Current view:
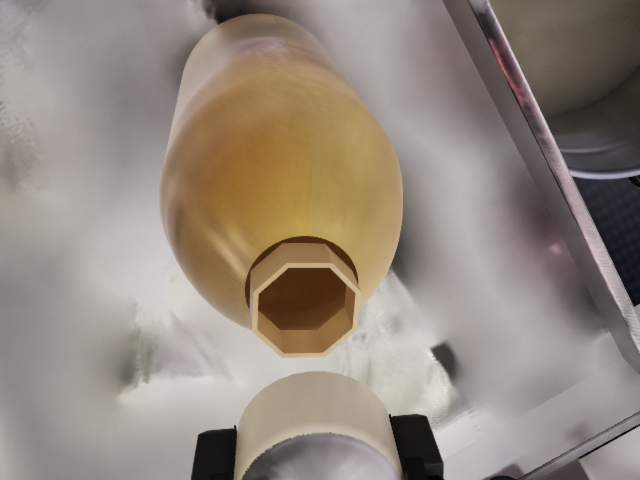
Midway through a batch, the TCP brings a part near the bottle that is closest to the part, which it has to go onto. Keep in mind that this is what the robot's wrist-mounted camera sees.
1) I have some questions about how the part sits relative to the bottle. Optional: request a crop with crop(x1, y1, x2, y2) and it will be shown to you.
crop(90, 110, 460, 480)
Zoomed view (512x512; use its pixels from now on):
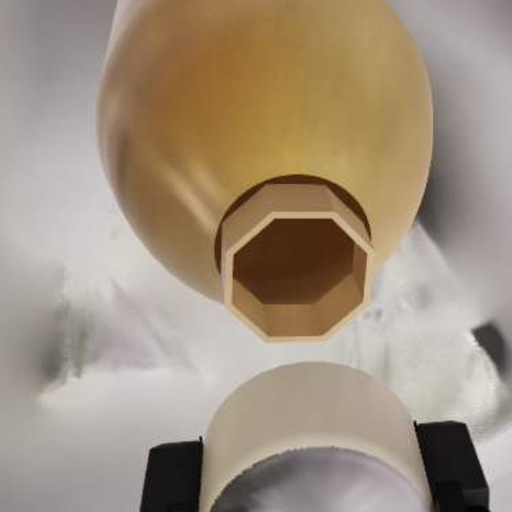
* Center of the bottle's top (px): [299, 278]
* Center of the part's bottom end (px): [310, 451]
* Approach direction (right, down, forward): [-0.14, -0.40, 0.91]
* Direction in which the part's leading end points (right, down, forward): [-0.05, -0.34, 0.94]
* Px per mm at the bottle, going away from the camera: 4.4
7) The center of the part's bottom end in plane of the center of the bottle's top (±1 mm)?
No
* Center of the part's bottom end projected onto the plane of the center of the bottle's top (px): [288, 344]
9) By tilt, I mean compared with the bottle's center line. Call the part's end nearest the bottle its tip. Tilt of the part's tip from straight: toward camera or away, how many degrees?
Away, 5°
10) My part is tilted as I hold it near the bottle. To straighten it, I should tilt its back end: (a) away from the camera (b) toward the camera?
a
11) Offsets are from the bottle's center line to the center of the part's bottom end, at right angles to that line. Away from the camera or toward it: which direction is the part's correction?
Toward the camera.
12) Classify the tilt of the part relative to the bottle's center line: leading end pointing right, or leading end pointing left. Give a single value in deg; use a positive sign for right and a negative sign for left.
4
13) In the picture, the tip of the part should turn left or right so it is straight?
left
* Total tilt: 6°
